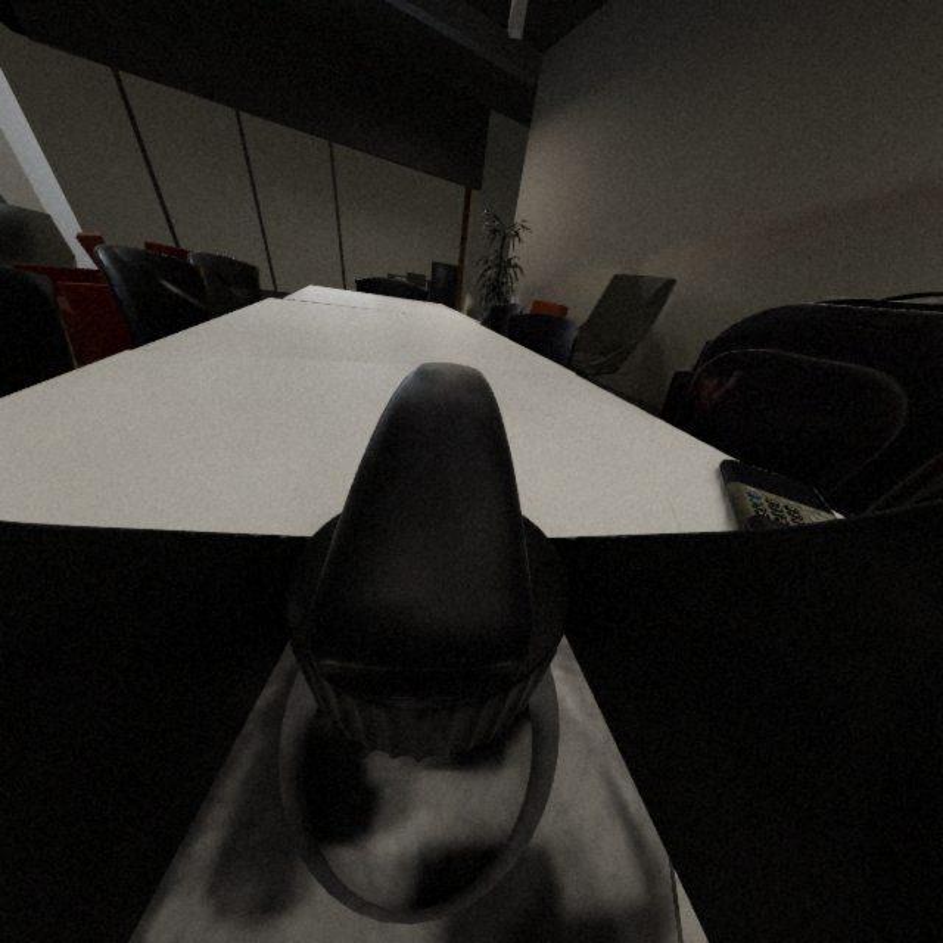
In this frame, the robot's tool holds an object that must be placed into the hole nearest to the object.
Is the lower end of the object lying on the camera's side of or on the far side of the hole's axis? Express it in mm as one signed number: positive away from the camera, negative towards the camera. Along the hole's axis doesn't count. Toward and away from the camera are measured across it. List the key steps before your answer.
Leading end at [434, 606], hole at [431, 679]
Gap along the axis ≈ 10.2 mm
Pushed straight in, it lands at [432, 623]
Its miss has a component of 55.5 px away from the camera
Scale that way ≈ 3.69 px/mm
Offset = 55.5 / 3.69 = 15.0 mm
So: 15.0
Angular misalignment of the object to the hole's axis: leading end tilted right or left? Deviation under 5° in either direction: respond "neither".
neither
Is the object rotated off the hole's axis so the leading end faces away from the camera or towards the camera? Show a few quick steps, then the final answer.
Leading end at [434, 606]
50 mm back along its center line: [444, 453]
If it were straight, that would be at [448, 471]
The difference has a component of 19.1 px away from the camera
At about 2.61 px/mm, that's 19.1 / 2.61 = 7.3 mm
Its rear end leans asin(7.3 / 50) = 8° that way, so its leading end points towards the camera
So: Towards
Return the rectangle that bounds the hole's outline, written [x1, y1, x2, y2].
[278, 569, 559, 923]
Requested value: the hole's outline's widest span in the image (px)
358 px
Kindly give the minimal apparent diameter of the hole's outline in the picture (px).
275 px
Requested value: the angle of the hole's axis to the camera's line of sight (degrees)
18°
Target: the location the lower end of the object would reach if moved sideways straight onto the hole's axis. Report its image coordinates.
[433, 663]
